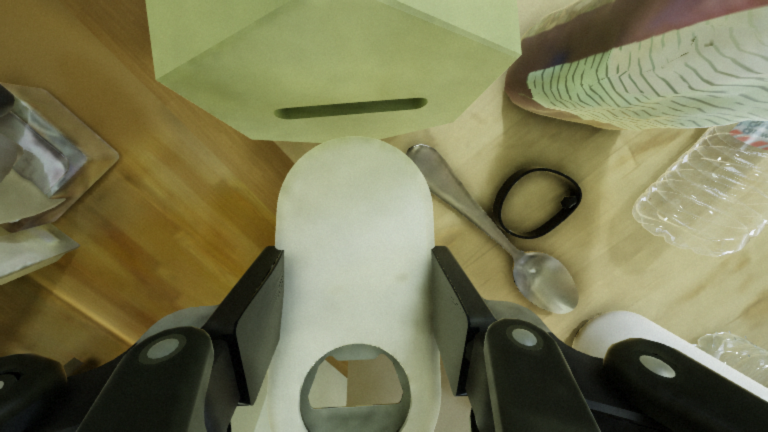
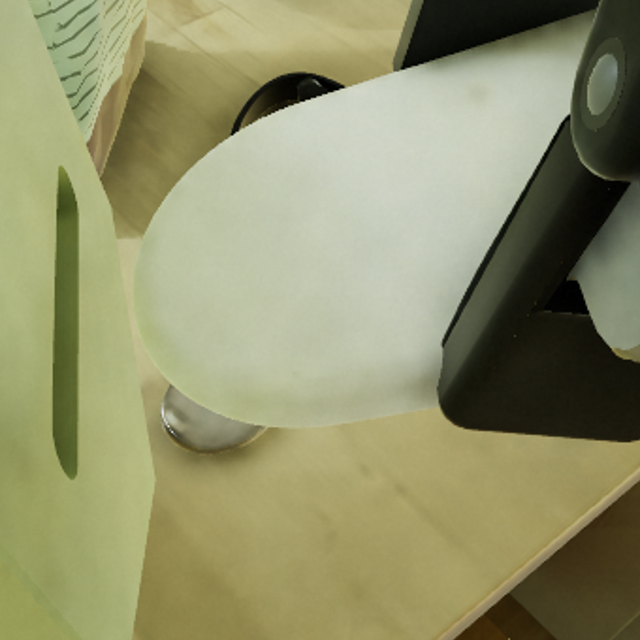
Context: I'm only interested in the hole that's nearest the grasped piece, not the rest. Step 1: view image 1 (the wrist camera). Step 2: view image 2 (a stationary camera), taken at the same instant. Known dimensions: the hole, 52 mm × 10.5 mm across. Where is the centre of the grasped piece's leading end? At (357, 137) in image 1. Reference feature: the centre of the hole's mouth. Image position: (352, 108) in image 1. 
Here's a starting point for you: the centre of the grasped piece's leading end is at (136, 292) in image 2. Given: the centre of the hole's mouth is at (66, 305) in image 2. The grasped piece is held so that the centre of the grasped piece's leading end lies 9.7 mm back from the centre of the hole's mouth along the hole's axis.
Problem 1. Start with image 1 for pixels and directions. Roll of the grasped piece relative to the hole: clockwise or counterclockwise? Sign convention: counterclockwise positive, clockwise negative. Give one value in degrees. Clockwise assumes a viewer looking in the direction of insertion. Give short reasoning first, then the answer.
Across its leading end, its midline runs from (331, 137) to (381, 138)
Matched to the hole, that would run from (332, 137) to (381, 138)
So it's rolled about 1° clockwise
Answer: -1
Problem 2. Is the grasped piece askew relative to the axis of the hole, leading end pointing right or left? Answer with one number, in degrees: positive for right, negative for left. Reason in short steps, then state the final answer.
Leading end at (357, 137)
50 mm back along its center line: (356, 288)
If it were straight, that would be at (372, 281)
The difference has a component of 15.6 px left
At about 3.05 px/mm, that's 15.6 / 3.05 = 5.1 mm
Its rear end leans asin(5.1 / 50) = 6° that way, so its leading end points right
Answer: 6
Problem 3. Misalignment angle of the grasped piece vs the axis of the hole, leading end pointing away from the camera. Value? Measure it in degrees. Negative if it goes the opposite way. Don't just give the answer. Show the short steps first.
If it were straight, the grasped piece would be seen about 75° from end-on
It's seen about 63° from end-on
Its rear end leans 75 - 63 = 12° towards the camera, so its leading end points away from the camera
Answer: 12
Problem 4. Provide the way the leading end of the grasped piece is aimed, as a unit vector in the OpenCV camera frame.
[-0.02, -0.98, 0.18]
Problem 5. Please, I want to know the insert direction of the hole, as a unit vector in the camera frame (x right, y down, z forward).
[-0.10, -0.99, -0.03]
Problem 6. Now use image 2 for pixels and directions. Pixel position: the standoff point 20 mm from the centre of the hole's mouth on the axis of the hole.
(210, 277)
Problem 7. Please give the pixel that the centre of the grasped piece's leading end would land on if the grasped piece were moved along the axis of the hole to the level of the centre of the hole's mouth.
(68, 305)
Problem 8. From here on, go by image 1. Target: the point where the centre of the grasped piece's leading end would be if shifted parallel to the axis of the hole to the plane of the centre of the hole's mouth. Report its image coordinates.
(353, 109)
